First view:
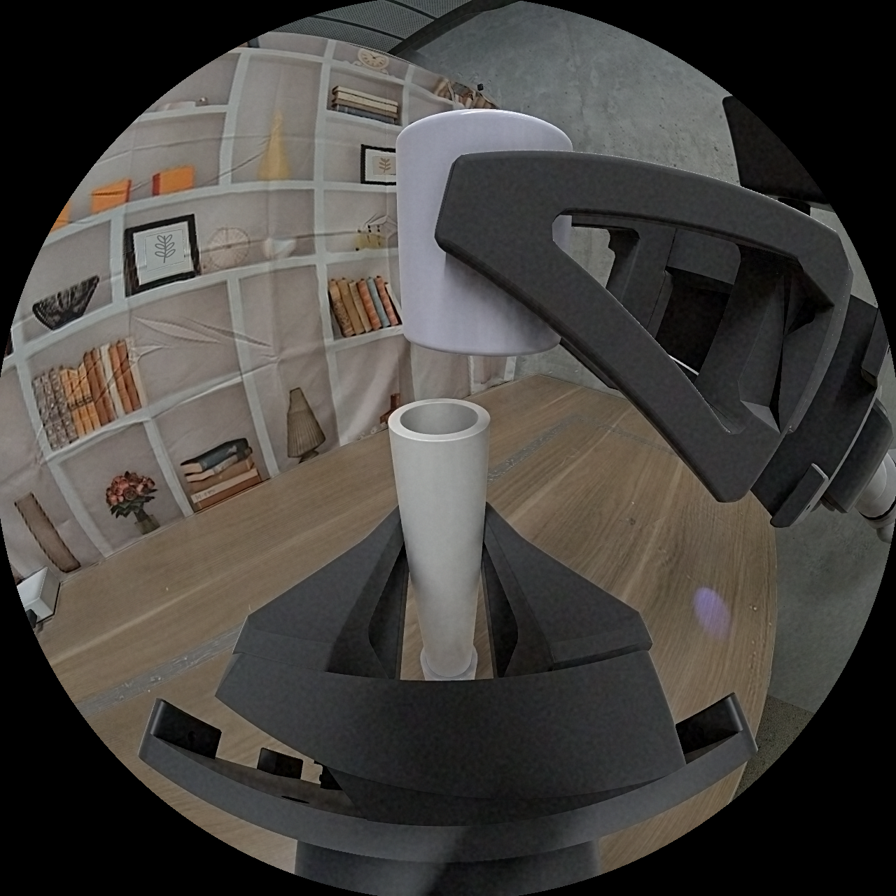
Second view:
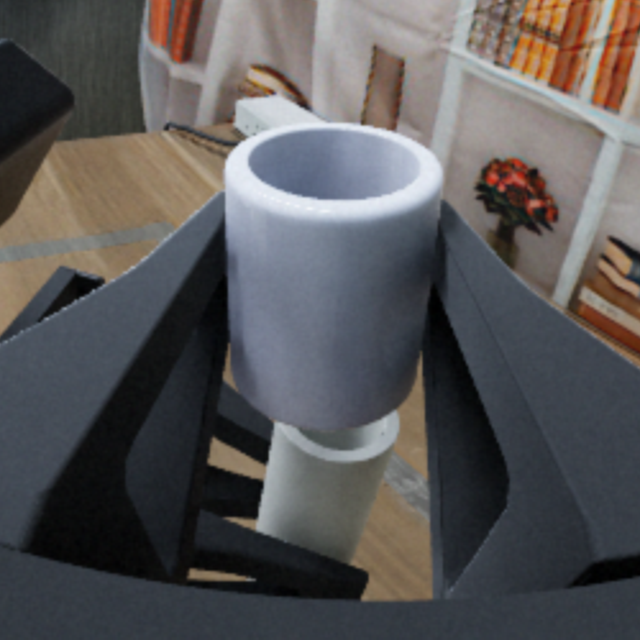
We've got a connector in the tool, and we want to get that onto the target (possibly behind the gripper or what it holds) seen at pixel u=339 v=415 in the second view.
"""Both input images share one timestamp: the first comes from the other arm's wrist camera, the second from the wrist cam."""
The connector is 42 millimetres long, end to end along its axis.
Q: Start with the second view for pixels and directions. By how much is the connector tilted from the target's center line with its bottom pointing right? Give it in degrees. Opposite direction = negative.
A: 6
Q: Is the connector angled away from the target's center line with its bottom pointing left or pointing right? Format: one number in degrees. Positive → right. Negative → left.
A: 6
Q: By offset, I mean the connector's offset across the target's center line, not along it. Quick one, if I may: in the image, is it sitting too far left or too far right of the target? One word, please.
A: left
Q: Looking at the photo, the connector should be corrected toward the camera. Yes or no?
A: No
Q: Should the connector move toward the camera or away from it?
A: away
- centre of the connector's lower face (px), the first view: (482, 332)
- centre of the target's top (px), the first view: (439, 416)
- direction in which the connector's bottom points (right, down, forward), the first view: [0.01, 0.81, 0.59]
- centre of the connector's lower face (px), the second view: (324, 368)
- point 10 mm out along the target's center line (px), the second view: (347, 383)
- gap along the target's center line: 21.9 mm
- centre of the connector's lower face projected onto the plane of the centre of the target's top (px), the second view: (307, 444)
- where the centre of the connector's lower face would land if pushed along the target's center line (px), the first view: (480, 424)
